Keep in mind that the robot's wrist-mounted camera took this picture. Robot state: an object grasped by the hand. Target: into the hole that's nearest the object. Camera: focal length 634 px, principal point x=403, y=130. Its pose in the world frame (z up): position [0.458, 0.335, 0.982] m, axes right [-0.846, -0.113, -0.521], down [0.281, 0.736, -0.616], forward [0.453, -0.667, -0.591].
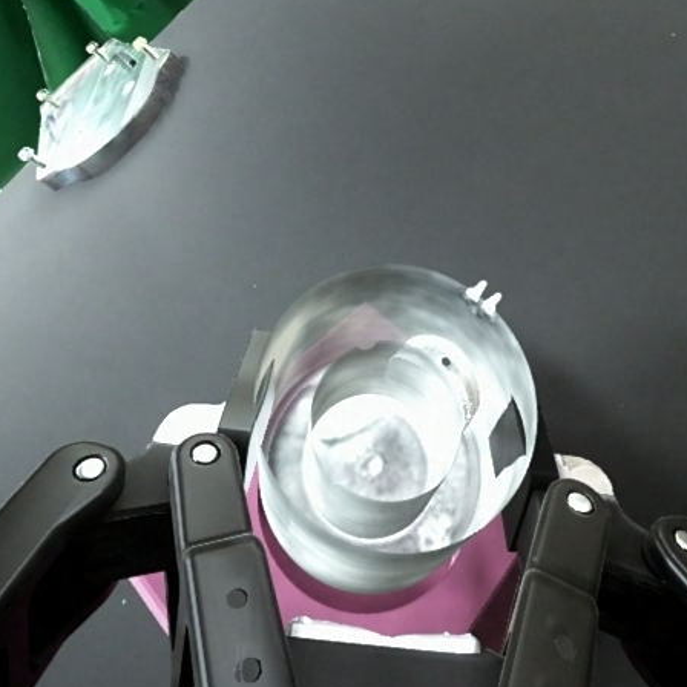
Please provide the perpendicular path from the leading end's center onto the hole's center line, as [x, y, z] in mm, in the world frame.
[-0.1, 0.2, 0.0]
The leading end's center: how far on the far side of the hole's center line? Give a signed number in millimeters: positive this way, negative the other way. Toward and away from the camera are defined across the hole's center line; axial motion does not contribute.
0.1
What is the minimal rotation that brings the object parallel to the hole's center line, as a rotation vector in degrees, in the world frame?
[5, 1, 4]
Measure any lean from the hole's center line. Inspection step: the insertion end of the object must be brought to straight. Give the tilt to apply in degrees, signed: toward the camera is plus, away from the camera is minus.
6.4°
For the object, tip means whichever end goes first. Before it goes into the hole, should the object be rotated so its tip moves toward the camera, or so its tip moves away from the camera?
It should be rotated so its tip moves toward the camera.
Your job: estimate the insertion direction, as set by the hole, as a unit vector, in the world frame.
[0.62, 0.17, -0.77]
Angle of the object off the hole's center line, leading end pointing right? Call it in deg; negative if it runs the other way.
-2.1
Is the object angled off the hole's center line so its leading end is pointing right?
No
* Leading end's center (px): x=371, y=461
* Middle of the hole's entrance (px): x=366, y=484
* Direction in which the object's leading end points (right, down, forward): [-0.15, 0.69, 0.71]
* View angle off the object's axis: 17.7 degrees
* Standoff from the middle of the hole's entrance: 13.7 mm
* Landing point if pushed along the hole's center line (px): x=366, y=483
